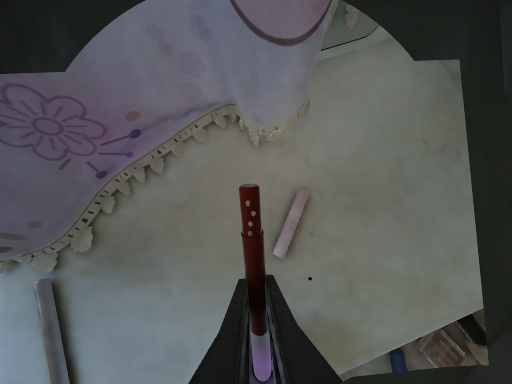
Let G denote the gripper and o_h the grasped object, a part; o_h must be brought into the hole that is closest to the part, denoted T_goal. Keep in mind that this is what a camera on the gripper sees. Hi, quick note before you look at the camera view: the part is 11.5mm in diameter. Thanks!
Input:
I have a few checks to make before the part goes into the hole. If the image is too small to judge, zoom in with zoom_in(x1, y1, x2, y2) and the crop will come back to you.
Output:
zoom_in(200, 284, 300, 384)
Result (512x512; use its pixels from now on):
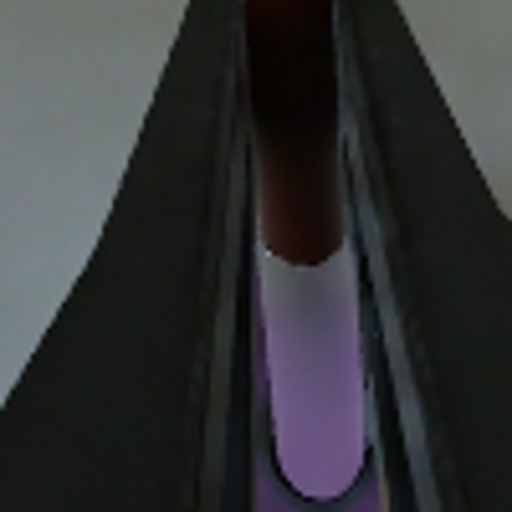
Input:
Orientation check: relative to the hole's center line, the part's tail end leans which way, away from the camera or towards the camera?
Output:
away
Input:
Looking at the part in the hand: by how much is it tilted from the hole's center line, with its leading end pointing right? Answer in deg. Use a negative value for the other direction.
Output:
-1
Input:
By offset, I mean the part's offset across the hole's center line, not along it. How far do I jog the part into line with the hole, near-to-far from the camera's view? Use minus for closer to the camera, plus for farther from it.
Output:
+3.1 mm
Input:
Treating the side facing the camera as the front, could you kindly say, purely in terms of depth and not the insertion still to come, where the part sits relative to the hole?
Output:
In front of it
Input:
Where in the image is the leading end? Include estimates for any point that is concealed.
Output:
(321, 442)
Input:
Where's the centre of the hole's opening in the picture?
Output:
(319, 426)
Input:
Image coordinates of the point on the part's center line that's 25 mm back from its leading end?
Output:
(311, 309)
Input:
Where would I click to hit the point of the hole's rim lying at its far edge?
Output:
(312, 357)
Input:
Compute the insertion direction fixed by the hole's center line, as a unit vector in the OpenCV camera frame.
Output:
[0.07, 0.93, 0.36]
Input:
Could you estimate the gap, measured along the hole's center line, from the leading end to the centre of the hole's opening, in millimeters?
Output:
3.4
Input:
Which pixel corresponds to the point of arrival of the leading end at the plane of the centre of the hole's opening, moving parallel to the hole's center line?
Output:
(322, 456)
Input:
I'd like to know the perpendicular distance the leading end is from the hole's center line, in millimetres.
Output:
3.1
